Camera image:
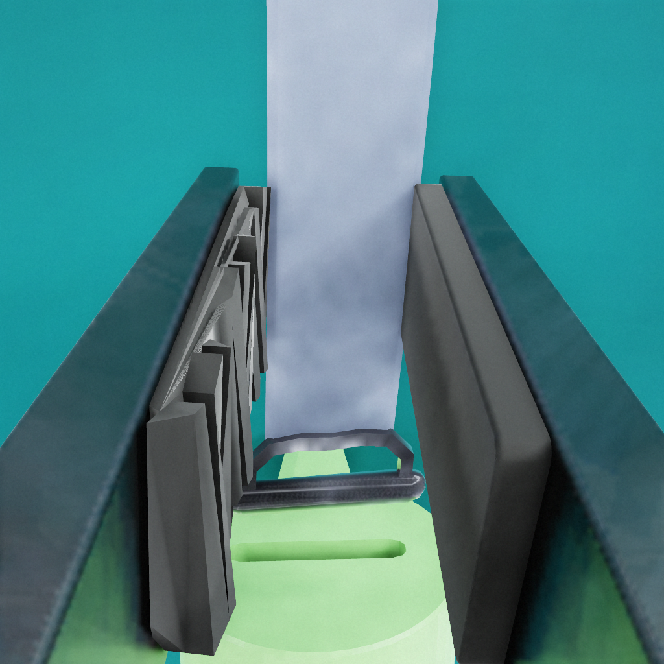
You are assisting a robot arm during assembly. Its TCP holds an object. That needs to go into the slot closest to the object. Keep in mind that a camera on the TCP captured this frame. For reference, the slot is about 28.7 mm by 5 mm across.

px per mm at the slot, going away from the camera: 3.8
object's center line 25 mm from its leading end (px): [324, 346]
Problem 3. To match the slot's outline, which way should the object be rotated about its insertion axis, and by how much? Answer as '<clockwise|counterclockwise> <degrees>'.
clockwise 4
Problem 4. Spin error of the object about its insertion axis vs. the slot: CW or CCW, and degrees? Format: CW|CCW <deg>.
CCW 4
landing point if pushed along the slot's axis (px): [327, 601]
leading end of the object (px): [326, 505]
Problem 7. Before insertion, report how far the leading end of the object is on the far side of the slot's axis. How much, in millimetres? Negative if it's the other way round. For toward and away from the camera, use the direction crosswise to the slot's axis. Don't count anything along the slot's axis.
-12.2
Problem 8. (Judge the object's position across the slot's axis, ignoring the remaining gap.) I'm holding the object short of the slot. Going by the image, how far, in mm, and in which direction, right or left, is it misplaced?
1.5 mm, right
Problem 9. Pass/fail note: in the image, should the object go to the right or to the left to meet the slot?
To the left
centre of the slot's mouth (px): [316, 550]
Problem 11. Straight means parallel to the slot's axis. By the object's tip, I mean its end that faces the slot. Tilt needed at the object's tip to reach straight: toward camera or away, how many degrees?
Toward, 10°
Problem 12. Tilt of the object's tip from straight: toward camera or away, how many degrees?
Away, 10°
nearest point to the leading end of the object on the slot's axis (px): [315, 462]
